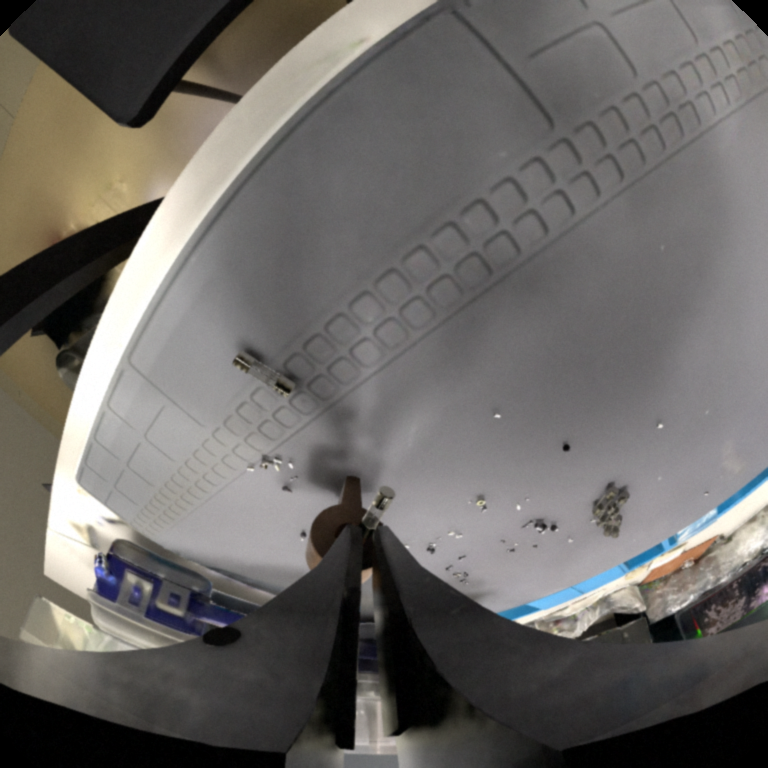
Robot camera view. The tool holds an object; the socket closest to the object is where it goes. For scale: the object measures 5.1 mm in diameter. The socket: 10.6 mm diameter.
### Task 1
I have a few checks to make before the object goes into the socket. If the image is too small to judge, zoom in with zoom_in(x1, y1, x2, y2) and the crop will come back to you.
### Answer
zoom_in(300, 460, 420, 580)
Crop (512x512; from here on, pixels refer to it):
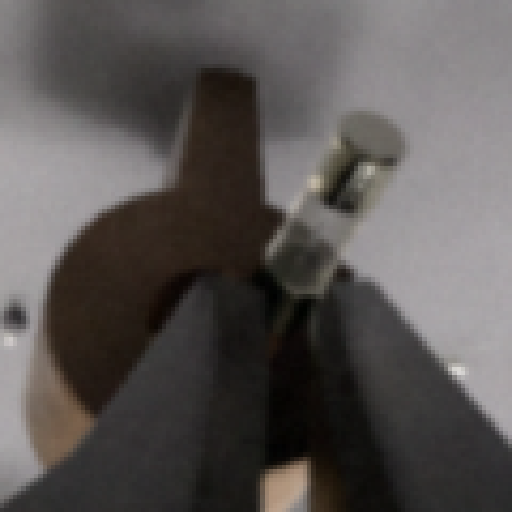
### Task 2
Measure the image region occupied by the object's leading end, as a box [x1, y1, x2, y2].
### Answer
[239, 282, 304, 336]
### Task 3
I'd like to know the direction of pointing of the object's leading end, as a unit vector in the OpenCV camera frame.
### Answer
[-0.37, 0.83, 0.41]
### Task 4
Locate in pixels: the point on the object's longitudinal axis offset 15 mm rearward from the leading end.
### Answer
(348, 178)
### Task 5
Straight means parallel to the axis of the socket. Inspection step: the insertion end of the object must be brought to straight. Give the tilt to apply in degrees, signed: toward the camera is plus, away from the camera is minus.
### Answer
-12°
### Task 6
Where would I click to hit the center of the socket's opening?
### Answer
(213, 324)
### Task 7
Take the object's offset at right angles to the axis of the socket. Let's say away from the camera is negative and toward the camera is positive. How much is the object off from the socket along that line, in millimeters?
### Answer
+3 mm
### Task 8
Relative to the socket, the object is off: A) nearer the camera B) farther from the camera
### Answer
A
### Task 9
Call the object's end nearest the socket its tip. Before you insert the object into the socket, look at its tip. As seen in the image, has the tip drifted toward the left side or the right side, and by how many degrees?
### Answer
The left side, 3 degrees
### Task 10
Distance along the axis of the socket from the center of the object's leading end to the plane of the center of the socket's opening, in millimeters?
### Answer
11 mm
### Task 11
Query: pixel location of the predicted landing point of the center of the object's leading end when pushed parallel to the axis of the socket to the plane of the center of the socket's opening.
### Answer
(239, 372)
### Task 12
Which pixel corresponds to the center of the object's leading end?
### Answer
(272, 309)
